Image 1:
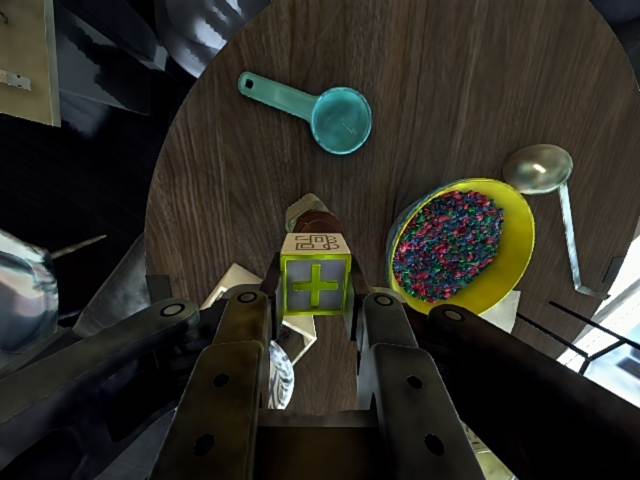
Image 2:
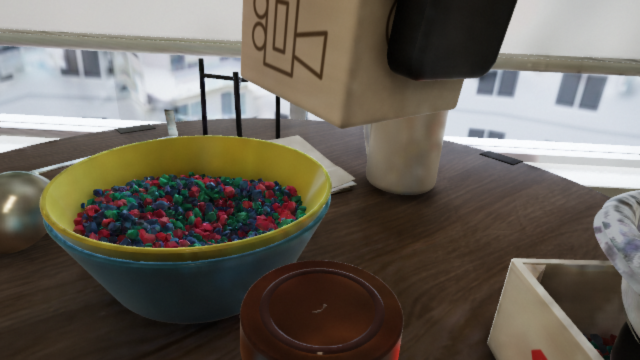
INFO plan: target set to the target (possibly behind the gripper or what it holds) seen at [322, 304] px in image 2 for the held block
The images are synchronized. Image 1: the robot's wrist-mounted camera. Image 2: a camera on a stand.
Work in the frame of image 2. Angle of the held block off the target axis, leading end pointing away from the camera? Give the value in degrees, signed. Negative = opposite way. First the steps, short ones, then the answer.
If it were straight, the held block would be seen about 79° from end-on
It's seen about 75° from end-on
Its rear end leans 79 - 75 = 4° towards the camera, so its leading end points away from the camera
Final answer: +4
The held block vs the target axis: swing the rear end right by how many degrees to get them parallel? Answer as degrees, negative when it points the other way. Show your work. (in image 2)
Leading end at (347, 94)
10 mm back along its center line: (355, 38)
If it were straight, that would be at (351, 37)
The difference has a component of 4.2 px right
At about 5.7 px/mm, that's 4.2 / 5.7 = 0.7 mm
Its rear end leans asin(0.7 / 10) = 4° that way, so its leading end points left
Final answer: -4
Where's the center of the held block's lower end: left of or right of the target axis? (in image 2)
right
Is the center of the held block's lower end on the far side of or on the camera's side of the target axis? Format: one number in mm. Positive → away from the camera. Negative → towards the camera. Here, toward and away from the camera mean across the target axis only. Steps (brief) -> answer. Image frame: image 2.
Image 2: leading end at (347, 94), target at (322, 304)
Image 1: leading end at (313, 258), target at (318, 238)
Let g be the gap along the axis, d the offset away from image 2's camera, and s the offset to the right in image 2
s ≈ 1.9 mm
In image 2 it looks 37.6 mm out along the axis: 0.76 g + 0.65 d - 0.01 s = 37.6
In image 1 it looks 9.0 mm out along the axis: 0.32 g + 0.87 d + 0.37 s = 9.0
Solving: g = 60.3 mm, d = -12.6 mm
Final answer: -12.6
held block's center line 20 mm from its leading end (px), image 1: (314, 275)
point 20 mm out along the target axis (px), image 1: (322, 246)
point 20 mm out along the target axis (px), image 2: (327, 242)
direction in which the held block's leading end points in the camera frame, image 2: [-0.12, 0.88, 0.46]
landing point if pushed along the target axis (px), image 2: (327, 340)
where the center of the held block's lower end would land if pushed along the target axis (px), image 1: (305, 229)
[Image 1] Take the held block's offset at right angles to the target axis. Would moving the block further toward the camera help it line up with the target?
No
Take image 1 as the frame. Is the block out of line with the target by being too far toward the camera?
Yes
